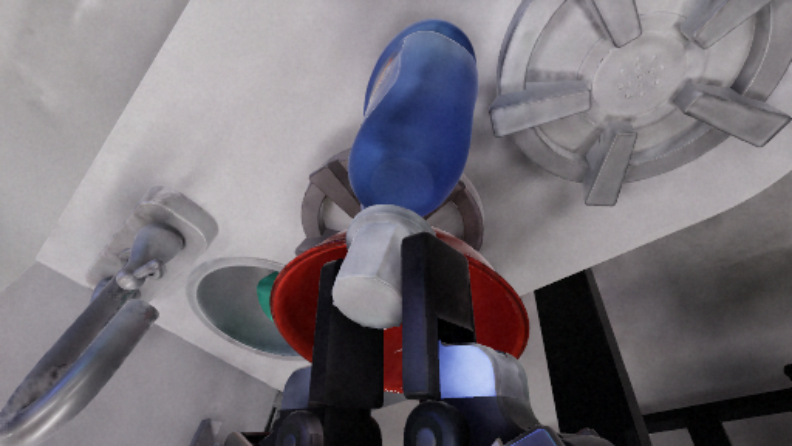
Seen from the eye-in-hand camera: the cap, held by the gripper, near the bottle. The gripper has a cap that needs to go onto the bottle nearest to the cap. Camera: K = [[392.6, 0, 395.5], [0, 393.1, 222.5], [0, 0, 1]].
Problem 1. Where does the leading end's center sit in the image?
x=393, y=240

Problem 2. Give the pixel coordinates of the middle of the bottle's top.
x=401, y=186

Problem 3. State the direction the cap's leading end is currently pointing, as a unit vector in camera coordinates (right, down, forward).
[0.25, -0.60, 0.76]

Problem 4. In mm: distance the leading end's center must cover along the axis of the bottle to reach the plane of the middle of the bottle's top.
33.5 mm

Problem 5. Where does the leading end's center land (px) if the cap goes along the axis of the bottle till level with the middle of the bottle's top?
x=405, y=175

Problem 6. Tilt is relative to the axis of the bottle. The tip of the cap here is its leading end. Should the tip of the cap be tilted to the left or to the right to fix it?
The tip should be tilted to the left.

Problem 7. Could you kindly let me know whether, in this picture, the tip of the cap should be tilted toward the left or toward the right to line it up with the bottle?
The tip should be tilted toward the left.

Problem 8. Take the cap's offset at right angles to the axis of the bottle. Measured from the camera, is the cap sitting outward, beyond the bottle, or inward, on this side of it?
Inward

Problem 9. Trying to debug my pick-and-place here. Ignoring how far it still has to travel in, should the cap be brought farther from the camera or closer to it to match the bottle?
Farther

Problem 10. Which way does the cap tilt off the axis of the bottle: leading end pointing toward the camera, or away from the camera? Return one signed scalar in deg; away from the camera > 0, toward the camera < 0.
1.1

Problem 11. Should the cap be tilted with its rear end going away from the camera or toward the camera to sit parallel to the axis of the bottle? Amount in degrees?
away, 1.1 degrees

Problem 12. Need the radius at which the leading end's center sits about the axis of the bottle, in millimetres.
5.1 mm
